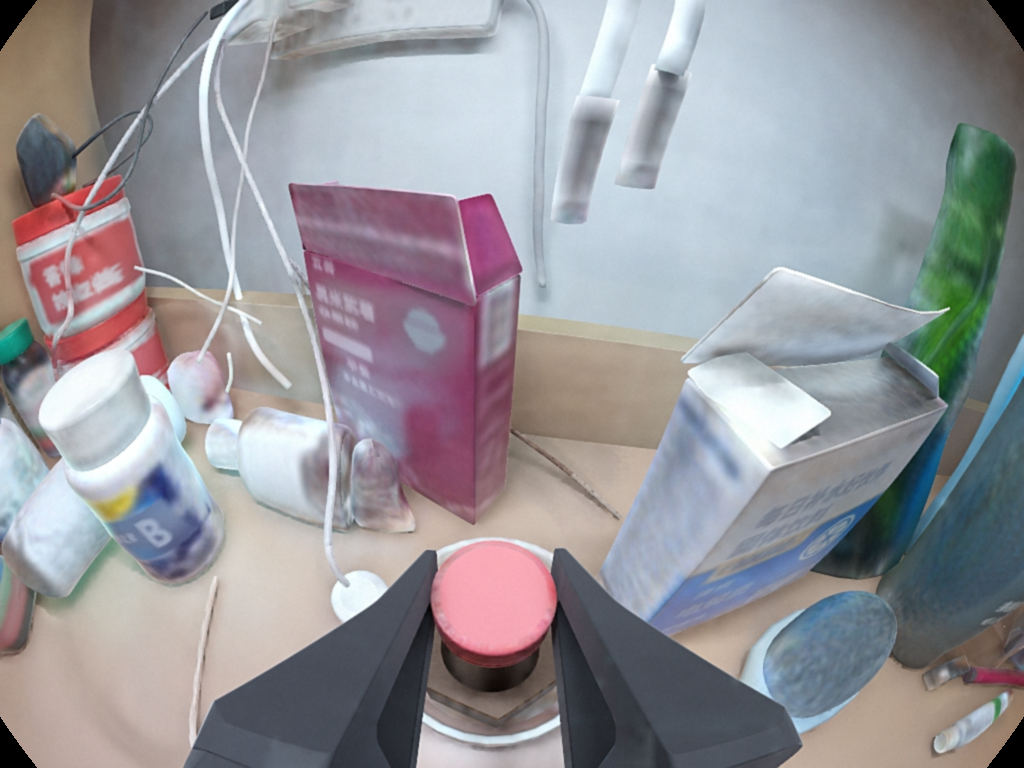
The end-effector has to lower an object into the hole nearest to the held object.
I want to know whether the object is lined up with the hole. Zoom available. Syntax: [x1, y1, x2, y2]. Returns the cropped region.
[390, 508, 650, 768]
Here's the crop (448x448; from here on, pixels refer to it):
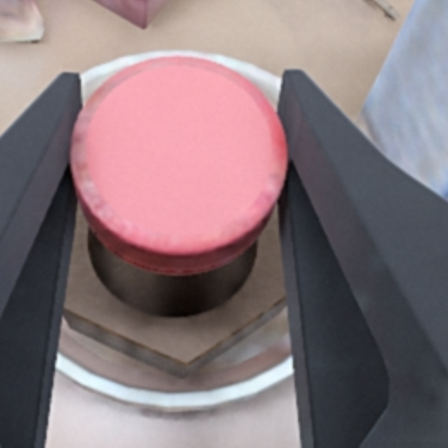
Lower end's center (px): (176, 181)
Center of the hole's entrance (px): (172, 238)
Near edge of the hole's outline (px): (167, 317)
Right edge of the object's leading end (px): (276, 186)
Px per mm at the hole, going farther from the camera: 4.3
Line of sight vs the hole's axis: 17°
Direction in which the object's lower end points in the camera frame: [-0.06, 0.73, 0.68]
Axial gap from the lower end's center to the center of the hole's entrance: 38.0 mm
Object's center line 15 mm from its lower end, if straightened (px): (179, 144)
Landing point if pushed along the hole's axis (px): (172, 245)
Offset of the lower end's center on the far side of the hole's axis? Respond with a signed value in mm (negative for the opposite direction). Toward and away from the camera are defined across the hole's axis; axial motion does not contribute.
-1.6
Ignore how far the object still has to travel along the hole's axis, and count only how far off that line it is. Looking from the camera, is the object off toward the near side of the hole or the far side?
Near side
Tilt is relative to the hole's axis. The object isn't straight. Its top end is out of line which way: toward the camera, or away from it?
toward
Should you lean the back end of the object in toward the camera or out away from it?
away
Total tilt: 6°
